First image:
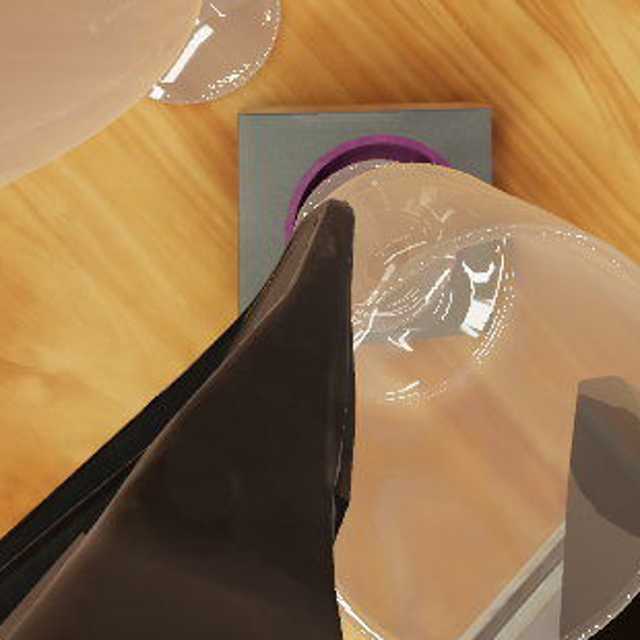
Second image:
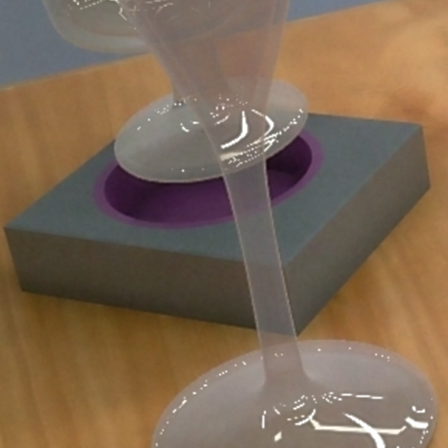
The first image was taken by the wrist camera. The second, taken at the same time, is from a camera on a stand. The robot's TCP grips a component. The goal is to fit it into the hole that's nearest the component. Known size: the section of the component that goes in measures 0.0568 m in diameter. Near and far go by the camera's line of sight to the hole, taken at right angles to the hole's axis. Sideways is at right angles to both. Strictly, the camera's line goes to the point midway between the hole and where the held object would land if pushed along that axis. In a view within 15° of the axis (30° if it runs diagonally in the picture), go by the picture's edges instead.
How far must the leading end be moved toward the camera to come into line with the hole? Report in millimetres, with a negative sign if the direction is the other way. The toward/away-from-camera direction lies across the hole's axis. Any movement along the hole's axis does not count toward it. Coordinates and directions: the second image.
-1.0

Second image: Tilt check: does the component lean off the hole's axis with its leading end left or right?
right

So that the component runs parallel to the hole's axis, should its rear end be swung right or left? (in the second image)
right

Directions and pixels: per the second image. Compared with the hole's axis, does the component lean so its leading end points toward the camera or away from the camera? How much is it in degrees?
away, 1°

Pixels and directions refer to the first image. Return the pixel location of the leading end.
(375, 243)

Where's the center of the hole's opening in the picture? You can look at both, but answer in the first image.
(379, 228)

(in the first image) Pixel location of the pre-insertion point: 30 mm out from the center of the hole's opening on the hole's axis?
(395, 257)

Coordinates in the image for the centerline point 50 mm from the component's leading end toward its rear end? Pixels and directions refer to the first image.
(412, 295)

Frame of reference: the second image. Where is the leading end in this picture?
(213, 134)

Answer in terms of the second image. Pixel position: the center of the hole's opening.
(208, 170)

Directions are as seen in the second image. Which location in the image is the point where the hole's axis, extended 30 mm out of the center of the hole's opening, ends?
(188, 77)

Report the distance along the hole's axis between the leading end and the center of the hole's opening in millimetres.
11.6 mm

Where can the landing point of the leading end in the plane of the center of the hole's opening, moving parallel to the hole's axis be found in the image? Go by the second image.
(220, 169)

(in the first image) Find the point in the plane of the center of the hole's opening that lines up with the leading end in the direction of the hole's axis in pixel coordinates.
(370, 232)

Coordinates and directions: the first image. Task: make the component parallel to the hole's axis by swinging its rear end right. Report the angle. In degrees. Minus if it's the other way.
-4
